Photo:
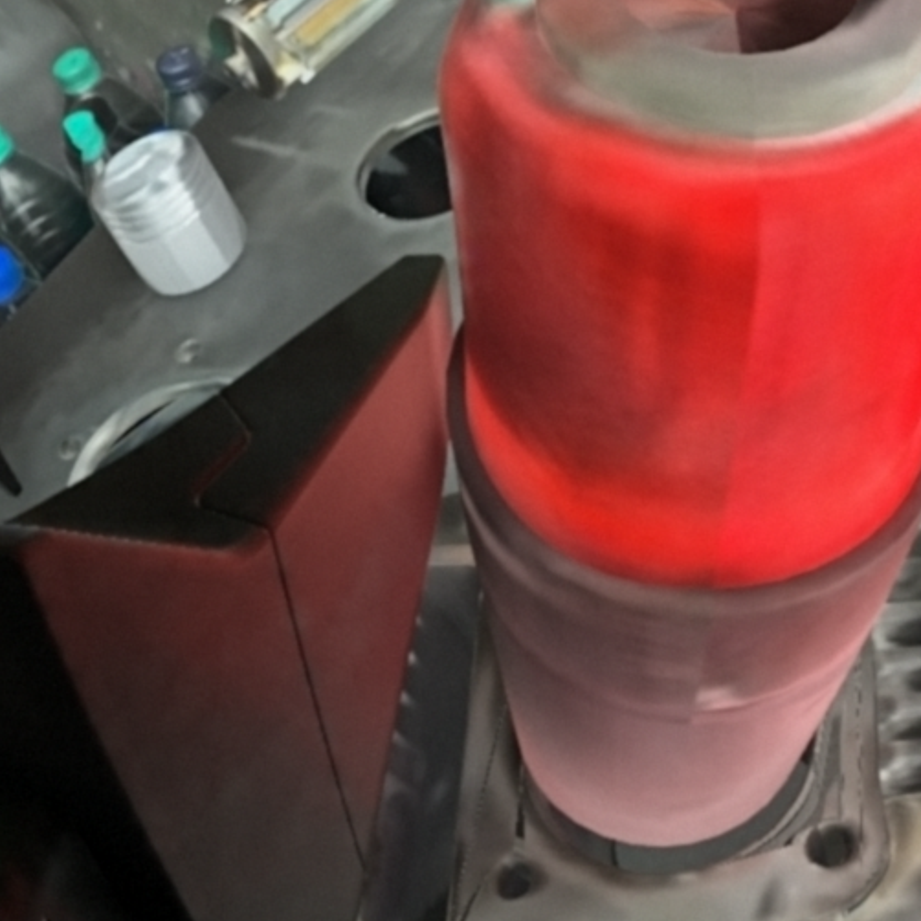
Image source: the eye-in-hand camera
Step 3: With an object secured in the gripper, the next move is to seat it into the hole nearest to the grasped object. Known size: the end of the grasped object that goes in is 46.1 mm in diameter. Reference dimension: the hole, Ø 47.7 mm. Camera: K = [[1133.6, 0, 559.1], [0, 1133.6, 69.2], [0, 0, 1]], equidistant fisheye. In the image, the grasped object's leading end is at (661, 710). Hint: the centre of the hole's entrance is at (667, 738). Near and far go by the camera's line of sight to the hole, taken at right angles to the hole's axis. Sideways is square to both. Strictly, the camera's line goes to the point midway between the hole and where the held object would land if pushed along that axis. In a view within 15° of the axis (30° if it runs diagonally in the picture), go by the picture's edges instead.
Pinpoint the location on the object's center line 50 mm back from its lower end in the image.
(678, 585)
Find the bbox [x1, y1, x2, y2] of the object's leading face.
[515, 585, 804, 846]
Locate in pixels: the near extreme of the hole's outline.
(734, 855)
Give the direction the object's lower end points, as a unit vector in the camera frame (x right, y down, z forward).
[0.03, 0.77, 0.63]
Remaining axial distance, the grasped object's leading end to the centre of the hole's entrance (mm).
8 mm
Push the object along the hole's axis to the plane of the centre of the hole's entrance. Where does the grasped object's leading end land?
(669, 726)
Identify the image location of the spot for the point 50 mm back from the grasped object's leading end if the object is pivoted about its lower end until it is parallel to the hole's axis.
(589, 577)
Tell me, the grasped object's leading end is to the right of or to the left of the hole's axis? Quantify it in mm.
right, 1 mm
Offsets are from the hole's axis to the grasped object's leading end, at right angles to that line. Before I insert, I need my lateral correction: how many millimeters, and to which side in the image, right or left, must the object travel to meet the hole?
1 mm, left
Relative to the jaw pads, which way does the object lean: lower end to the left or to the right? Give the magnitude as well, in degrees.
right, 0.1°
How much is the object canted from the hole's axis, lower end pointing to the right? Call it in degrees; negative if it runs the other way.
-10.5
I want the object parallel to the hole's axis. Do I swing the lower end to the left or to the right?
right
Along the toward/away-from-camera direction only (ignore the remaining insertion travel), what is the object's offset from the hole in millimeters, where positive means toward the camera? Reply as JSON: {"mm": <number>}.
{"mm": -2}
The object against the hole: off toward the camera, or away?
away
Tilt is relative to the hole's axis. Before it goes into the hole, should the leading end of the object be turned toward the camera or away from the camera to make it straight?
toward
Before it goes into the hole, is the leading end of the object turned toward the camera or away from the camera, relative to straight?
away
